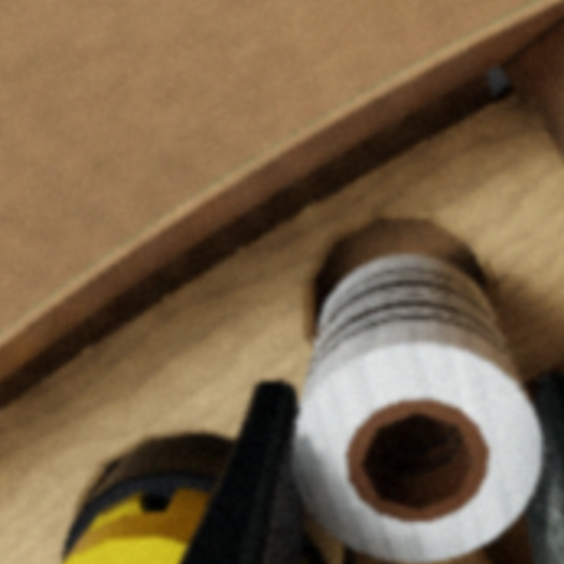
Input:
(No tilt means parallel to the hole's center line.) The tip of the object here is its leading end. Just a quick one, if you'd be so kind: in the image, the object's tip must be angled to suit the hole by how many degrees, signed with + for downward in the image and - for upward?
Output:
+7°

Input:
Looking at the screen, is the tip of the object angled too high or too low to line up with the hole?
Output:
Too high

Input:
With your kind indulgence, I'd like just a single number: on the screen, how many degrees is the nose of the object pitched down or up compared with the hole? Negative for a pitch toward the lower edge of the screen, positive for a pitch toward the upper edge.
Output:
+7°

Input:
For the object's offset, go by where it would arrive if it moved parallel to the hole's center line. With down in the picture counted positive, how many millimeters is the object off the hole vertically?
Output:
4 mm

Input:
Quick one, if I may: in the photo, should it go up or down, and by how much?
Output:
Up, 4 mm

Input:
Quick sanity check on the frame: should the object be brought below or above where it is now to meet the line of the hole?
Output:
Above
